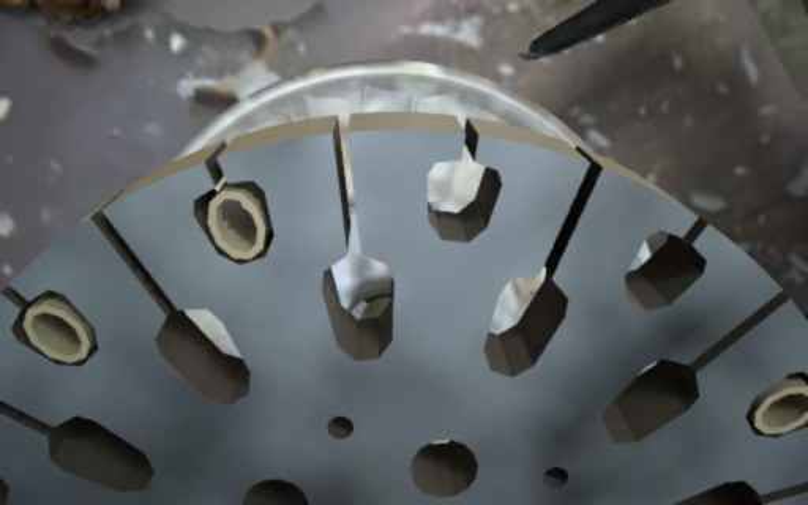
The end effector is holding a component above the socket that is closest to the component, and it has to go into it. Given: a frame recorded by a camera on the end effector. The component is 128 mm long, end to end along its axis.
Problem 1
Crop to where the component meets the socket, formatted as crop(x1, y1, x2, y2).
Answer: crop(280, 170, 520, 410)
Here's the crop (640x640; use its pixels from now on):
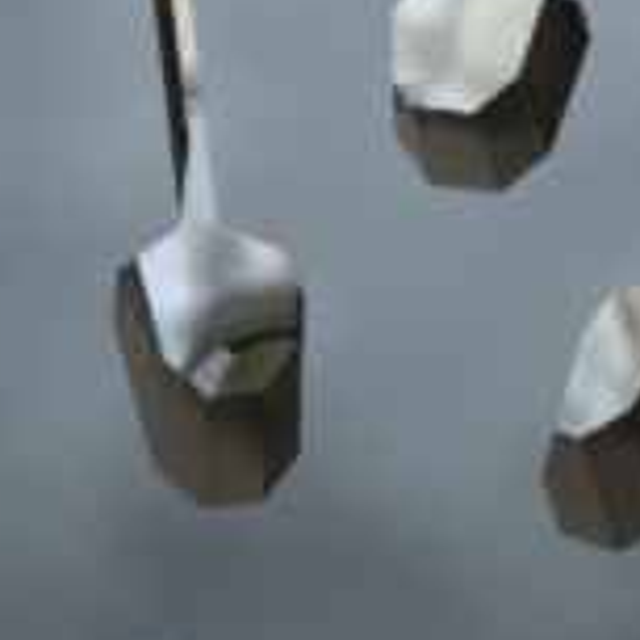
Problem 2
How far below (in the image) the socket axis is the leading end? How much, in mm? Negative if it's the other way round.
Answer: -5.1
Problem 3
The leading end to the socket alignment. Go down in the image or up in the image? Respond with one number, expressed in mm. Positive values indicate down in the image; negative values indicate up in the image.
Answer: 5.1
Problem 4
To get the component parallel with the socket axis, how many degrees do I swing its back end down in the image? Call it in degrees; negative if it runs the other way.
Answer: -11
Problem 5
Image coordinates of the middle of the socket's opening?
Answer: (287, 454)
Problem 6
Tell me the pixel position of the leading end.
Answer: (285, 406)
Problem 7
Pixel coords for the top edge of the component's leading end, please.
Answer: (285, 337)
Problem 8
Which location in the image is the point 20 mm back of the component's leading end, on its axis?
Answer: (288, 508)
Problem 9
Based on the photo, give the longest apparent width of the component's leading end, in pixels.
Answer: 147 px
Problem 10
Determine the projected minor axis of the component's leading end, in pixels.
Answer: 135 px
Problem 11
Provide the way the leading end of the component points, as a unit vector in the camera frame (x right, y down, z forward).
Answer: [-0.03, -0.33, 0.94]
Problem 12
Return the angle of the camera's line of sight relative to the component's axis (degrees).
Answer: 24 deg
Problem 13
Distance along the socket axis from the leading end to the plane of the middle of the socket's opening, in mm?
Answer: Hard to tell from nearly end-on: roughly 0 to 15 mm. A look from the side would settle it.
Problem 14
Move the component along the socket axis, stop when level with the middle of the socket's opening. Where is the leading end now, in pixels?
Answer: (285, 399)
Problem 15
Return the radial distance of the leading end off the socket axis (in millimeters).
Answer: 5.1 mm
